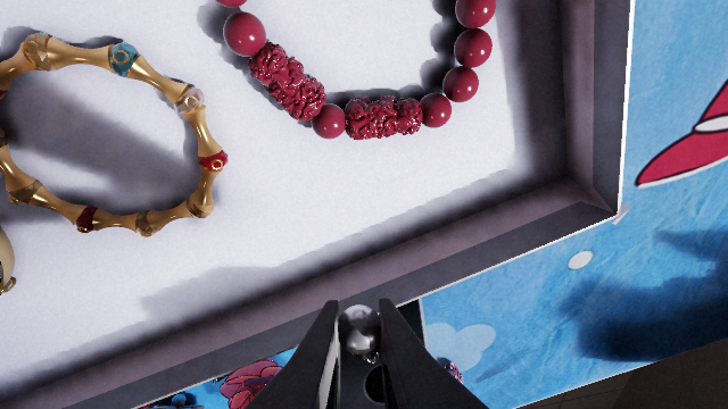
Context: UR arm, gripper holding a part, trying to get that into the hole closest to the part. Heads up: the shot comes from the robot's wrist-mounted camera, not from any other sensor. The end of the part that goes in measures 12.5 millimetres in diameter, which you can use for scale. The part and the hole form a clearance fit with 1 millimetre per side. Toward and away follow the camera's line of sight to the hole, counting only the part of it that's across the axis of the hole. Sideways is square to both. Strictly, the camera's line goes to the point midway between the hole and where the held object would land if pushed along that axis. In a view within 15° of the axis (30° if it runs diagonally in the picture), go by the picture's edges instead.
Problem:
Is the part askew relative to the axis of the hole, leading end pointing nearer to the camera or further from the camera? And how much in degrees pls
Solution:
nearer, 3 degrees

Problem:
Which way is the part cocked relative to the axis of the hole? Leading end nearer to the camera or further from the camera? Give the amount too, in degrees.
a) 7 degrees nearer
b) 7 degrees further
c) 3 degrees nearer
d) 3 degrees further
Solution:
c

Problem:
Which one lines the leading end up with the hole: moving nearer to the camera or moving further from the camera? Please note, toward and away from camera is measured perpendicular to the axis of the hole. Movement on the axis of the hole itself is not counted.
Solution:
further

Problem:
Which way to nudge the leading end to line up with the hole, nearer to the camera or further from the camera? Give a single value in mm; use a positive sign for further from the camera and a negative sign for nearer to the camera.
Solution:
9.7

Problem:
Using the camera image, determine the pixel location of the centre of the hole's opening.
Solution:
(383, 383)

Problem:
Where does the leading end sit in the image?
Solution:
(373, 363)

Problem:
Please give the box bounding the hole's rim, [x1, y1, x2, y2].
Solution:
[365, 364, 402, 402]

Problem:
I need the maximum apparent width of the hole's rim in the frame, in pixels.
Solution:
40 px

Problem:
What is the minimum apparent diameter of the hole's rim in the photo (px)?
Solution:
36 px

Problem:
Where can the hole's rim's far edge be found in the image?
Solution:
(376, 366)

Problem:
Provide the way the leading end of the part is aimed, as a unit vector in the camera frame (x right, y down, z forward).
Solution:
[0.26, 0.82, 0.51]

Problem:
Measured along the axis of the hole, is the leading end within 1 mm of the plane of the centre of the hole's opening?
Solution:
no

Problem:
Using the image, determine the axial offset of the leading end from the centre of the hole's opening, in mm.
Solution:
28.8 mm

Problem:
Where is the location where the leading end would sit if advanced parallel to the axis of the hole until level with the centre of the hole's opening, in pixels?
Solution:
(392, 407)
